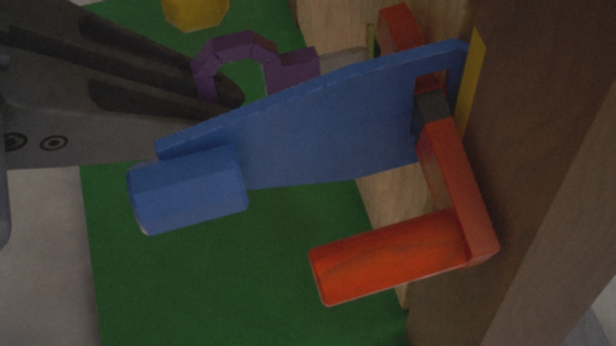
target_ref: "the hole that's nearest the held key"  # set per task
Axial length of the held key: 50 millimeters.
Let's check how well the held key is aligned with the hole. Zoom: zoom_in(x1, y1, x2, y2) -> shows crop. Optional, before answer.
zoom_in(250, 0, 420, 170)
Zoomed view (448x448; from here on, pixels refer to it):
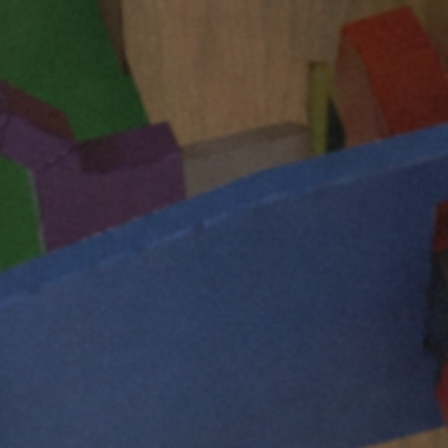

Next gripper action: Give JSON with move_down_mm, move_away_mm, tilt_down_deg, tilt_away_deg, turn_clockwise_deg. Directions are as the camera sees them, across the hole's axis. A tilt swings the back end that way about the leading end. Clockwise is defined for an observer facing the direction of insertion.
{"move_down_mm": -0.3, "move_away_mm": 0.3, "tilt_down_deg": 0, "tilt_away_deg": 1, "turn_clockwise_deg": 11}
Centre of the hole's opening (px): [334, 146]
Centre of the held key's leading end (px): [314, 154]
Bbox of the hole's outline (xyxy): [326, 97, 343, 193]
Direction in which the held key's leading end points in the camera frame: [0.96, -0.24, 0.11]
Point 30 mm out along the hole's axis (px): [68, 210]
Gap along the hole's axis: 2.5 mm
